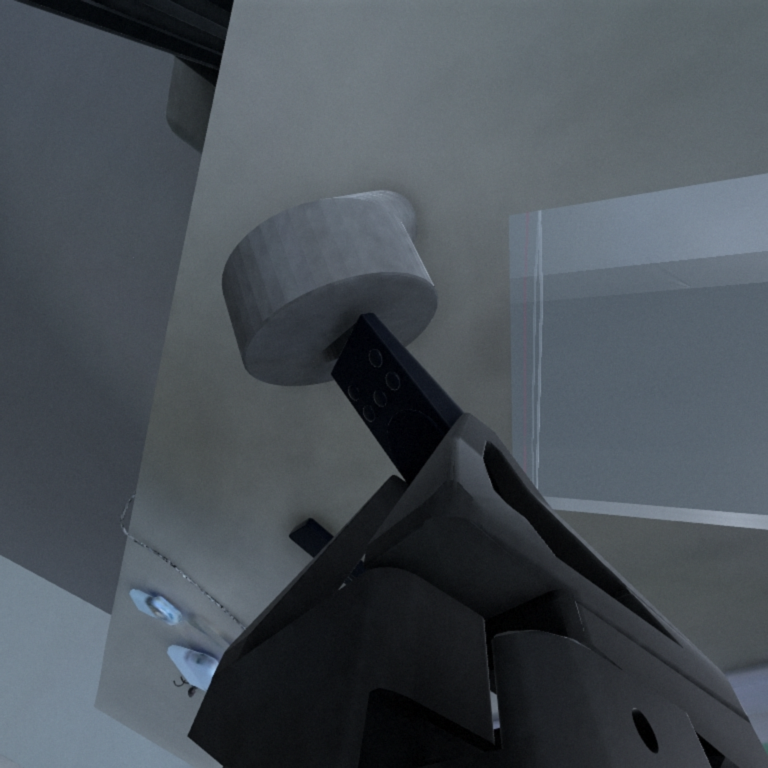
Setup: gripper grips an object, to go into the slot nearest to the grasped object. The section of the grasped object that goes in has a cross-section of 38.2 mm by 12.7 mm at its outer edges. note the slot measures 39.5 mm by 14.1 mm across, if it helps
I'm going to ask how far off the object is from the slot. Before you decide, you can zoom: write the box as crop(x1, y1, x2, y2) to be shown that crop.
crop(210, 270, 520, 580)
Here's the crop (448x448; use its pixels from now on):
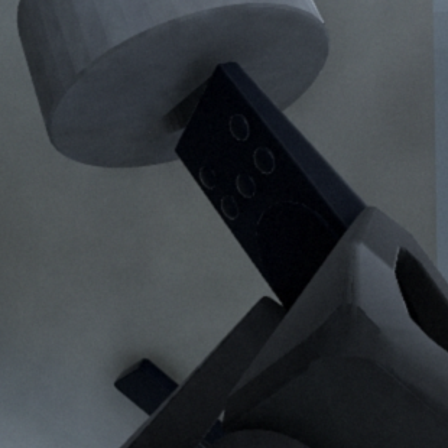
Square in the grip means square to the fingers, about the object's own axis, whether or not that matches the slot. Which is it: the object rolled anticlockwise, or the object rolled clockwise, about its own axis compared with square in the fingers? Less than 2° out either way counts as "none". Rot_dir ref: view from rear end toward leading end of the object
anticlockwise
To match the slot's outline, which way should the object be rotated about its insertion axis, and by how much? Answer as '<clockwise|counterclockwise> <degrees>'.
clockwise 18
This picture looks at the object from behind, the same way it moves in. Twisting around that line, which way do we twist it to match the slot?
Clockwise.
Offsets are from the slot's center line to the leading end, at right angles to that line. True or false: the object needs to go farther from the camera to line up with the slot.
True
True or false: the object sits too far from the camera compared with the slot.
False
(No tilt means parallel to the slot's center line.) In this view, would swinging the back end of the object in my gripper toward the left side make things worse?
No
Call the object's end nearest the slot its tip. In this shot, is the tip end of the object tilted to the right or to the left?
It's tilted to the left.
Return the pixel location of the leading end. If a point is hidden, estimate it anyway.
(204, 106)
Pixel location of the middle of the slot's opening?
(198, 102)
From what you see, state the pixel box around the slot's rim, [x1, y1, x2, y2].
[150, 64, 246, 133]
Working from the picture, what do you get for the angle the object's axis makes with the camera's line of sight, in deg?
66°
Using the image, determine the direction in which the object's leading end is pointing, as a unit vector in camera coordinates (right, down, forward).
[-0.58, -0.76, 0.28]
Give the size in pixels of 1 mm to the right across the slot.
3.2
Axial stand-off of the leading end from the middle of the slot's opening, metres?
0.0083 m
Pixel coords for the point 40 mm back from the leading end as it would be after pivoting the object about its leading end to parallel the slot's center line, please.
(255, 235)
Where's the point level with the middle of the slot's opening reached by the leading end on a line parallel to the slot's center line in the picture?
(194, 82)
